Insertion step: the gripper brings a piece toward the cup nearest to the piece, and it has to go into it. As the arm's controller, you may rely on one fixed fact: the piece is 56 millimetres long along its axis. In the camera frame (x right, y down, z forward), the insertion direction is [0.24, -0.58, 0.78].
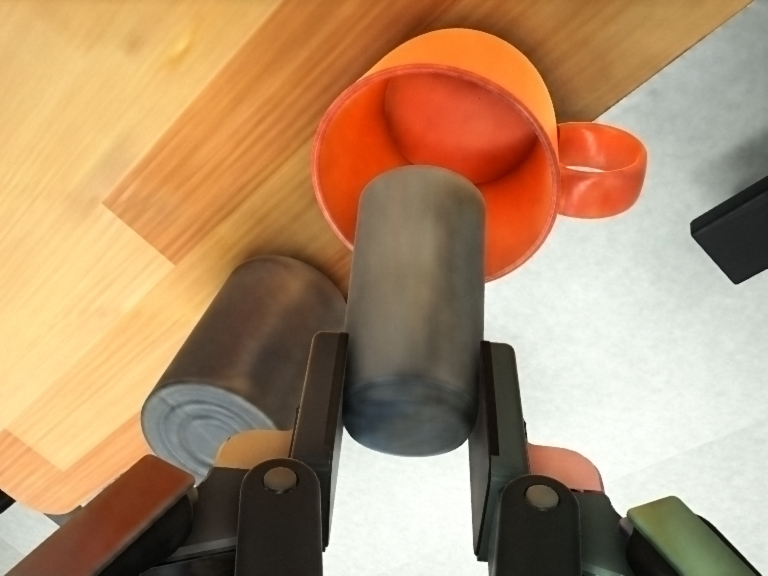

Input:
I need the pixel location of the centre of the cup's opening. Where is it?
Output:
(431, 186)

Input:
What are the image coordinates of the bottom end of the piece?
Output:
(422, 207)

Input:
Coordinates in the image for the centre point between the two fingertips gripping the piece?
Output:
(409, 376)

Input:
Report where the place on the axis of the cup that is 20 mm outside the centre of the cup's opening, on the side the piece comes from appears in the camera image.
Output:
(412, 232)

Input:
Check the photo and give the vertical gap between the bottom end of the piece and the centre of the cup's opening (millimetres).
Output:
8.7

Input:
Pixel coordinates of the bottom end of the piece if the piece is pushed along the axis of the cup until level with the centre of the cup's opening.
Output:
(430, 188)

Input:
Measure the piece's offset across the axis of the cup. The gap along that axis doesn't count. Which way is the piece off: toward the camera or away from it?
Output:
Away from the camera, 0.6 mm.

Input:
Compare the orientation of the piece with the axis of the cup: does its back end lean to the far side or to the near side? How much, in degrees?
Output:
14.1 degrees to the far side

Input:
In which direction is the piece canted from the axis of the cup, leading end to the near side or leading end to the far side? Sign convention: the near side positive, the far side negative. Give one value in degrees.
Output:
14.1

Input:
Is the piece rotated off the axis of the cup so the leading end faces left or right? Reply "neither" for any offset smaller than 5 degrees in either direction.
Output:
left

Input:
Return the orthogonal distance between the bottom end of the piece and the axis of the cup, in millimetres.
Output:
0.6
